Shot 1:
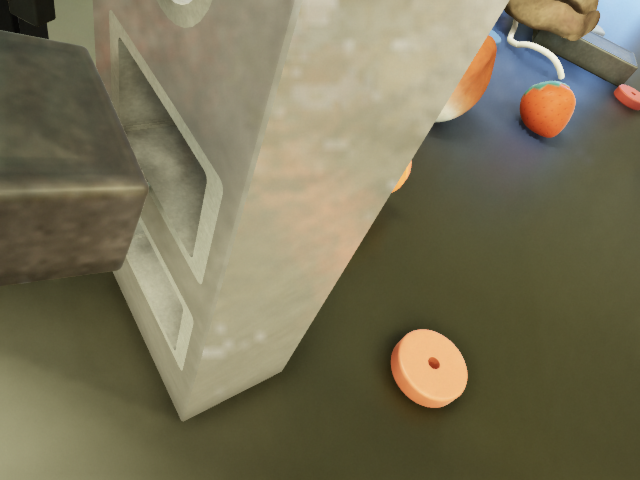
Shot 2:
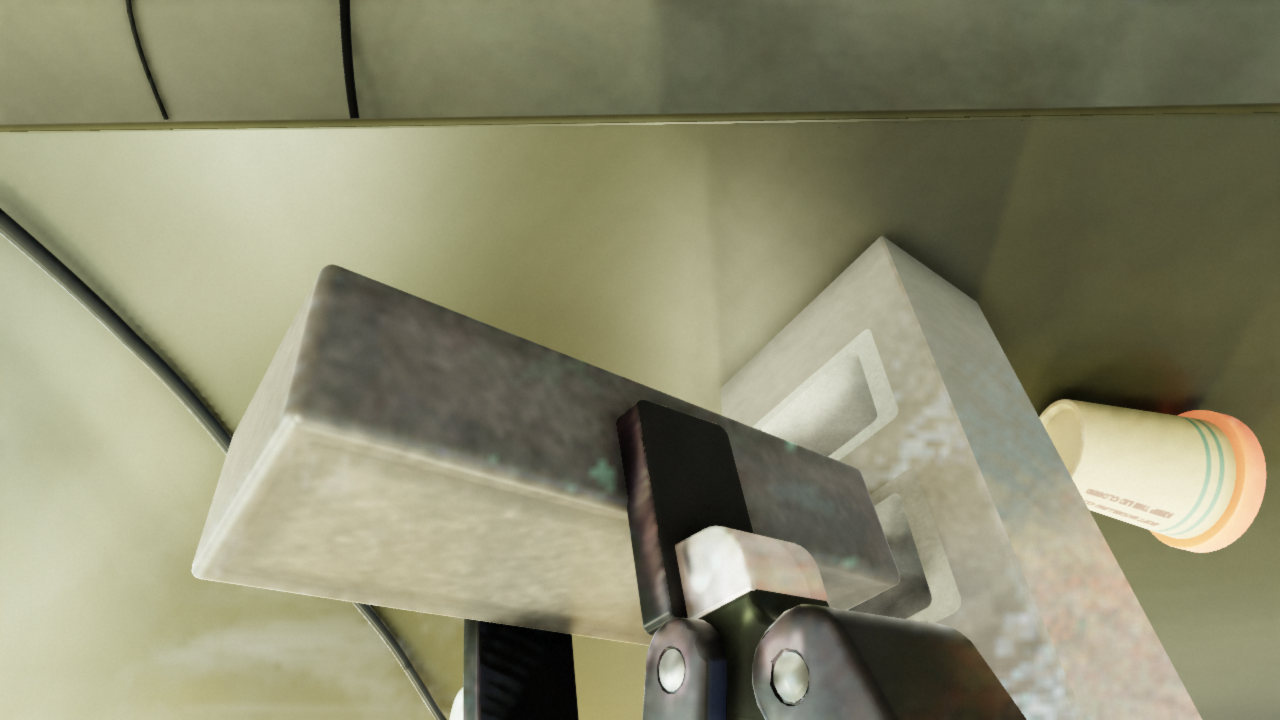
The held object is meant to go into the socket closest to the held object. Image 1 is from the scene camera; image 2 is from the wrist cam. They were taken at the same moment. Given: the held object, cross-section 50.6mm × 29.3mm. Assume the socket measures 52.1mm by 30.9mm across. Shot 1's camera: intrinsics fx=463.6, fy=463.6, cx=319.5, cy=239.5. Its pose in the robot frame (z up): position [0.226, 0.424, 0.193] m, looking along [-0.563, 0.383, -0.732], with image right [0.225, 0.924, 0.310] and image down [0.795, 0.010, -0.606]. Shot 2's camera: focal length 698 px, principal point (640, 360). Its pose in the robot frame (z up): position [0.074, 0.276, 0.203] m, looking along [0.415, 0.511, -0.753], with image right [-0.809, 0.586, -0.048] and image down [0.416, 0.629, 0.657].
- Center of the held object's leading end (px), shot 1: (105, 156)
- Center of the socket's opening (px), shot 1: (155, 147)
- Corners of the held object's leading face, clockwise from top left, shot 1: (88, 43), (155, 188), (123, 272), (70, 133)
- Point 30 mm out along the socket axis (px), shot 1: (21, 169)
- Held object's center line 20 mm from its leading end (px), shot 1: (9, 153)
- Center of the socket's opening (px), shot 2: (834, 591)
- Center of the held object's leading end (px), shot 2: (802, 567)
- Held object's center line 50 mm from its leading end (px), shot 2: (640, 525)
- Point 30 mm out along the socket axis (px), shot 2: (740, 548)
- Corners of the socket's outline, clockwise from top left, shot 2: (761, 581), (899, 489), (934, 604), (771, 690)
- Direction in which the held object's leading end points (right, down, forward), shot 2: [0.79, 0.33, 0.52]
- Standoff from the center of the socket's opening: 11.7 mm
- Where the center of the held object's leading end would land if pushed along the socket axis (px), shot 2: (837, 583)
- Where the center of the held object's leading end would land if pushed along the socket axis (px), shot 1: (153, 149)
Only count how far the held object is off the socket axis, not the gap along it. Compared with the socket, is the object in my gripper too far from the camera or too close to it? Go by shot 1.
It's too far from the camera.
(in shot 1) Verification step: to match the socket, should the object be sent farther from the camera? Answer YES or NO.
NO
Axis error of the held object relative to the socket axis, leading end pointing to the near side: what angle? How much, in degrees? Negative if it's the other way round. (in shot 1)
-6.5
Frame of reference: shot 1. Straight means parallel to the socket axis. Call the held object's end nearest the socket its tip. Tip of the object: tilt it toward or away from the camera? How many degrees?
Toward, 6.5°
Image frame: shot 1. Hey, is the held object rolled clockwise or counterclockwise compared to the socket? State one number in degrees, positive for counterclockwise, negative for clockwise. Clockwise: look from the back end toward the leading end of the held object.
-1.3
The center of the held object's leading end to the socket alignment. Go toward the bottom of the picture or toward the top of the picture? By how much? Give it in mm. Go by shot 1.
Up, 0.2 mm
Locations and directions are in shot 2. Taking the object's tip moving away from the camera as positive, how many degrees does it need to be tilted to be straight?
-10.7°
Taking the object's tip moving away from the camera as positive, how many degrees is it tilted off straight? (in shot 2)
10.7°
